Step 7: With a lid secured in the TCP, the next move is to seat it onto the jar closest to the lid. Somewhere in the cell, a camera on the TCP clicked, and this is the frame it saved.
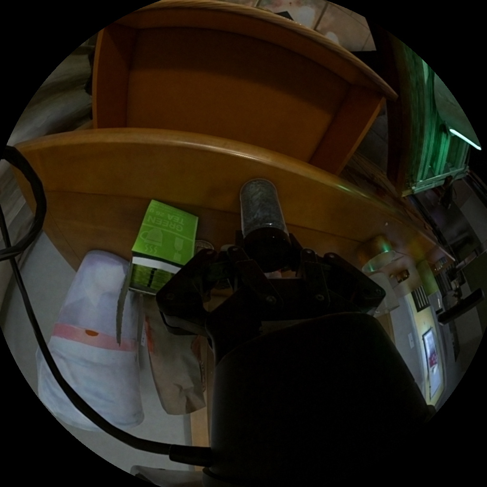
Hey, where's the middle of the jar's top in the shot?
[265, 240]

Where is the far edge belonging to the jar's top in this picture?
[267, 253]

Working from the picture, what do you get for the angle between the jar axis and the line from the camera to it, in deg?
53

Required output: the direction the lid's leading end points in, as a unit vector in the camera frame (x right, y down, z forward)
[-0.01, -0.67, 0.75]

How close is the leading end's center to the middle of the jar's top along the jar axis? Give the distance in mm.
7 mm

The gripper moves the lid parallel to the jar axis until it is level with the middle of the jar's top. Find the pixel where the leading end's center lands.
[265, 240]

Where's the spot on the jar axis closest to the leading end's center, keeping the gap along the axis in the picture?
[266, 246]

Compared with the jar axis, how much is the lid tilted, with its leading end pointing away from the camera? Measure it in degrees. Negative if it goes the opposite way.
11

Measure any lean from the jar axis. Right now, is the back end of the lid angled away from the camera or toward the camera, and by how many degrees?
Toward the camera, 11 degrees

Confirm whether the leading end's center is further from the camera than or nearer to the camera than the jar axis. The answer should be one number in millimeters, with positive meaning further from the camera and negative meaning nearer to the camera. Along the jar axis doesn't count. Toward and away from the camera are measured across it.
0
